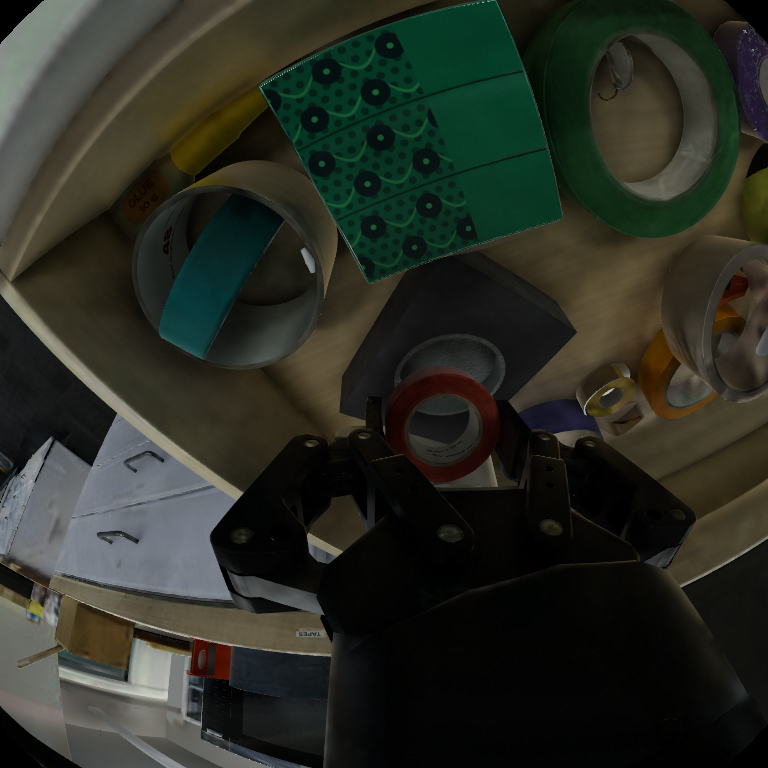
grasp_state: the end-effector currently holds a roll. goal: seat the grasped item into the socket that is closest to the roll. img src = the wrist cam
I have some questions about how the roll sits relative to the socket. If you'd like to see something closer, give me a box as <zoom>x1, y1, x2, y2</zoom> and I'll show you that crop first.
<zoom>300, 290, 540, 530</zoom>
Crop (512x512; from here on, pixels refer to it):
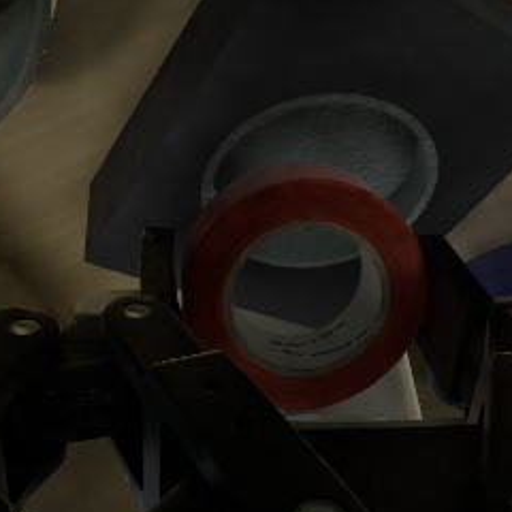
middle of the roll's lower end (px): (294, 272)
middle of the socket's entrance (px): (321, 190)
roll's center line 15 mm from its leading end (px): (304, 296)
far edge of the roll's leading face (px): (319, 368)
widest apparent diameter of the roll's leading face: 226 px
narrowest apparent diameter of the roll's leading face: 208 px
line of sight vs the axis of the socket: 46.0°
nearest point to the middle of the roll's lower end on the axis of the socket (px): (334, 247)
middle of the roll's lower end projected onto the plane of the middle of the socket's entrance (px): (285, 215)
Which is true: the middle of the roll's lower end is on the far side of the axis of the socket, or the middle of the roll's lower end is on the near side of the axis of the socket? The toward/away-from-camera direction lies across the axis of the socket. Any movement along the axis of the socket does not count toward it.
far side
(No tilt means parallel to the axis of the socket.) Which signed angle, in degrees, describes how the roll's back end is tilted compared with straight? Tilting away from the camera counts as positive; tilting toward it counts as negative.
-30.1°
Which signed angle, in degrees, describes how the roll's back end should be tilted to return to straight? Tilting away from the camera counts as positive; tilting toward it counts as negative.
+30.1°
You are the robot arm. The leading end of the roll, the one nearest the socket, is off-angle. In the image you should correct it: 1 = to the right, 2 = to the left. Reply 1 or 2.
1
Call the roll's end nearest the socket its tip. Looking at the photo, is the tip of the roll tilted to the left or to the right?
To the left.
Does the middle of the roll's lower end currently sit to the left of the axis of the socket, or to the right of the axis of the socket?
left
